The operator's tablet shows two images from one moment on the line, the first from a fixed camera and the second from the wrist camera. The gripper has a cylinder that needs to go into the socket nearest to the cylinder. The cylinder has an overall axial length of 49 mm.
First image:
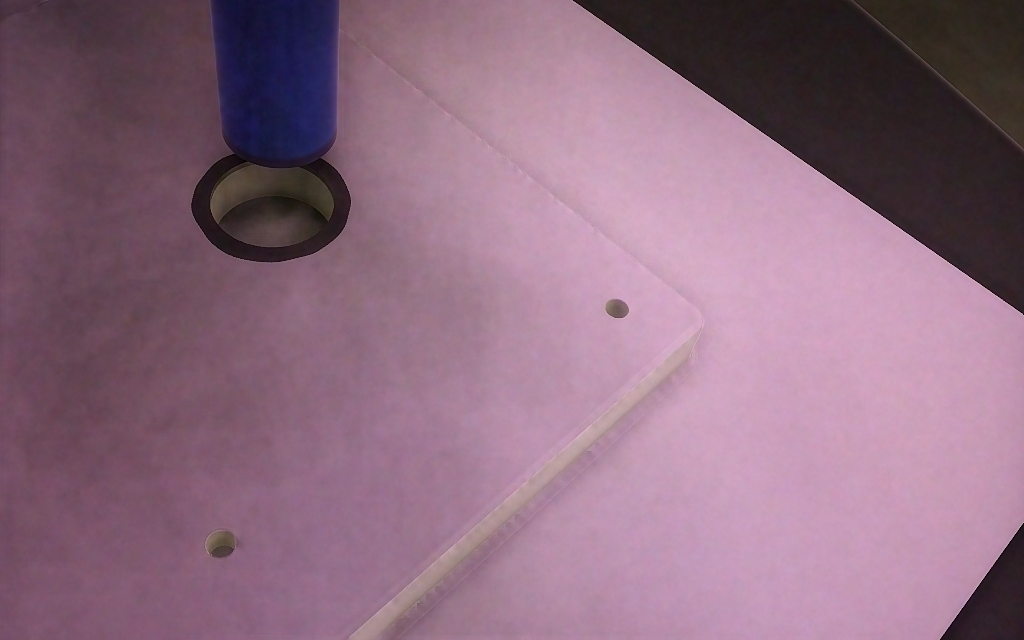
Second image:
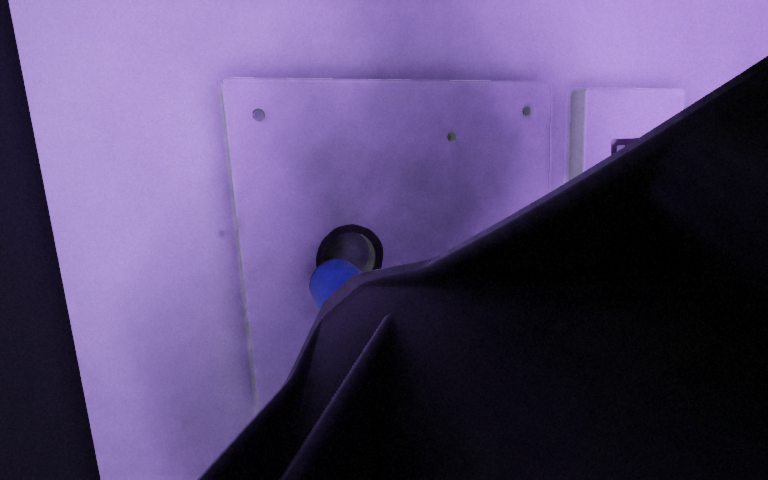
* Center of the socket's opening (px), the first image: [272, 201]
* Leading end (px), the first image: [280, 130]
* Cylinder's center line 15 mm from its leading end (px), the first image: [276, 46]
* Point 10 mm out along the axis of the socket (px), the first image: [270, 150]
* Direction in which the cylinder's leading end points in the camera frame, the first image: [-0.14, 0.60, 0.79]
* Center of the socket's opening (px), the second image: [350, 258]
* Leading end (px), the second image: [335, 284]
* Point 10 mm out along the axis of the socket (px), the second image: [358, 265]
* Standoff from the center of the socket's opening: 5.2 mm
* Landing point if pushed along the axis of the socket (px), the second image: [331, 279]
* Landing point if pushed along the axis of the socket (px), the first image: [280, 156]
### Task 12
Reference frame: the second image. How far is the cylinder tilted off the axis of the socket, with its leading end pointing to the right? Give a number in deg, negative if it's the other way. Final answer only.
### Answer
0
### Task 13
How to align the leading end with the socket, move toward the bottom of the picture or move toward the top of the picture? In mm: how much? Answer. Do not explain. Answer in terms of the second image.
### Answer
Up, 6.4 mm
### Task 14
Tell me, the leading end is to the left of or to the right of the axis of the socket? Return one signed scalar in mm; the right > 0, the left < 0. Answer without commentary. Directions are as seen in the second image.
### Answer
-6.1
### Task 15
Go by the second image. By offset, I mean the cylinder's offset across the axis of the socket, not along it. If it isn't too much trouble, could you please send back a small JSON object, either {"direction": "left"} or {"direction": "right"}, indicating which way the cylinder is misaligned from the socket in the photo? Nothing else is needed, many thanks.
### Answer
{"direction": "left"}
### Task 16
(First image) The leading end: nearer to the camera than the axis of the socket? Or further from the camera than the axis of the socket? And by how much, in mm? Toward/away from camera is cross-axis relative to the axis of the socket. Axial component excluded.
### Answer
Further, 8.8 mm
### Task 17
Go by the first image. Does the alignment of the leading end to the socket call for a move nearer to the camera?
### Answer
Yes
